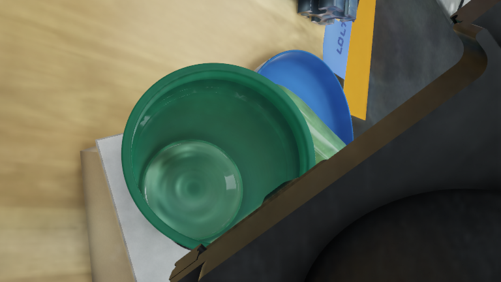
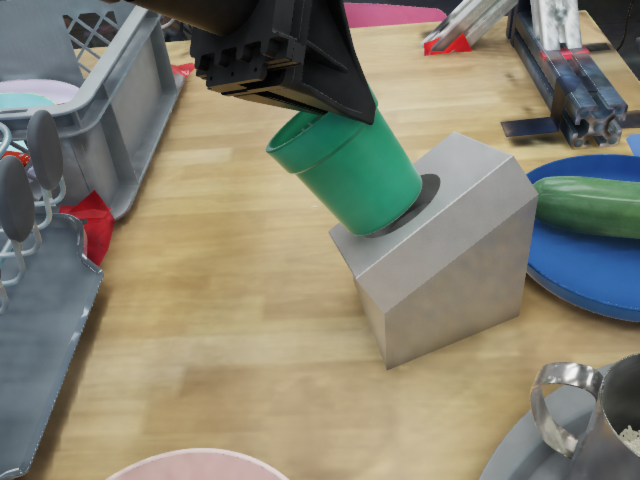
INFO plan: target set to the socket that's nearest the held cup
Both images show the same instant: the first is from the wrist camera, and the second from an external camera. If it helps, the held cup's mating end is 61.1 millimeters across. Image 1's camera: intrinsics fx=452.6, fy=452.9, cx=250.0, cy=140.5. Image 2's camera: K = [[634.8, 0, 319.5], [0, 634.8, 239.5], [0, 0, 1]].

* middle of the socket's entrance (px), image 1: (208, 195)
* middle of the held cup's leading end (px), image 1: (193, 188)
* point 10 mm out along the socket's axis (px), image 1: (211, 193)
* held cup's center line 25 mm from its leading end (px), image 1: (200, 180)
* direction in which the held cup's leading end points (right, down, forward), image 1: [-0.26, 0.27, 0.93]
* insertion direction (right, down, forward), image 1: [-0.27, 0.25, 0.93]
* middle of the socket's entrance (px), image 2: (399, 205)
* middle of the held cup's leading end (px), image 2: (387, 208)
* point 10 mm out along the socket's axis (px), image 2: (390, 193)
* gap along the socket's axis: 1 mm
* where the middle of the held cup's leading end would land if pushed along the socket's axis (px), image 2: (388, 209)
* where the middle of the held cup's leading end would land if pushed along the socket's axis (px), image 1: (193, 189)
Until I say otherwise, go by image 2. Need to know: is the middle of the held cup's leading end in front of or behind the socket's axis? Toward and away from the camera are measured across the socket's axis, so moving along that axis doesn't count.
behind
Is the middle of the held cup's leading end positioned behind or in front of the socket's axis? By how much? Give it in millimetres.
behind, 6 mm
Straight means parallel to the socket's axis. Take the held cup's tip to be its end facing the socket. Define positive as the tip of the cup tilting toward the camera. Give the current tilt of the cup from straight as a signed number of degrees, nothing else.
2
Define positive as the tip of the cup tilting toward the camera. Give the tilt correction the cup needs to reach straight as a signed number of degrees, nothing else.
-2
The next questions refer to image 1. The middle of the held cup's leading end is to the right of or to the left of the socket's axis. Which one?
left
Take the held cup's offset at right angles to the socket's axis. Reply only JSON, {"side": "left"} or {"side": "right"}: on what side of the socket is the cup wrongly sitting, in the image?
{"side": "left"}
